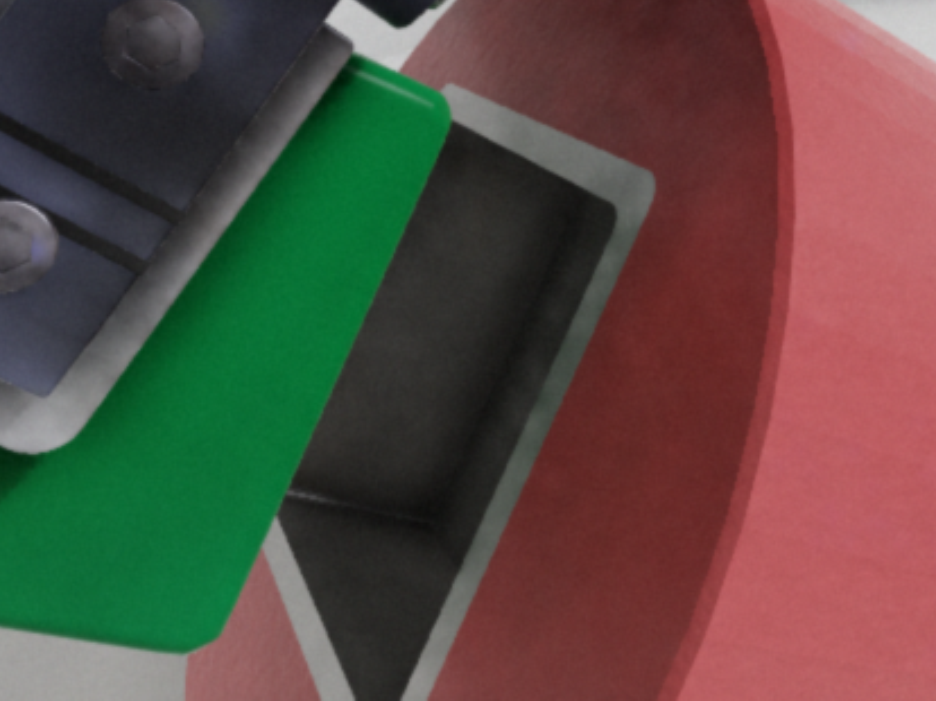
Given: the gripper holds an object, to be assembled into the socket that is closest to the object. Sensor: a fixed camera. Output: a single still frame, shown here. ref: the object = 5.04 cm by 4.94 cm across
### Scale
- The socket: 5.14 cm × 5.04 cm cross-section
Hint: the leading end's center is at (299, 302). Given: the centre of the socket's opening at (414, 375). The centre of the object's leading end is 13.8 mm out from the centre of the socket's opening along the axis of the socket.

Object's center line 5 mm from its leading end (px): (249, 286)
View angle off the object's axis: 77 deg
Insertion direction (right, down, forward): [0.76, 0.36, 0.55]
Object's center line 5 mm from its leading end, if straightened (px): (250, 287)
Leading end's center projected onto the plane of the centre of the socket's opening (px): (422, 340)

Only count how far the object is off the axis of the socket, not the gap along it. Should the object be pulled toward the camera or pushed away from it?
pulled

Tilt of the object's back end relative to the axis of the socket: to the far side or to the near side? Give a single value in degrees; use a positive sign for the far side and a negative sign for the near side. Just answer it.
4

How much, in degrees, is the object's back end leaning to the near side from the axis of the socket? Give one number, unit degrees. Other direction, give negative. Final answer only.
-4

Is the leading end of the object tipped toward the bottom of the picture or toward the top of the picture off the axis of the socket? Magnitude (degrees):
1 deg down
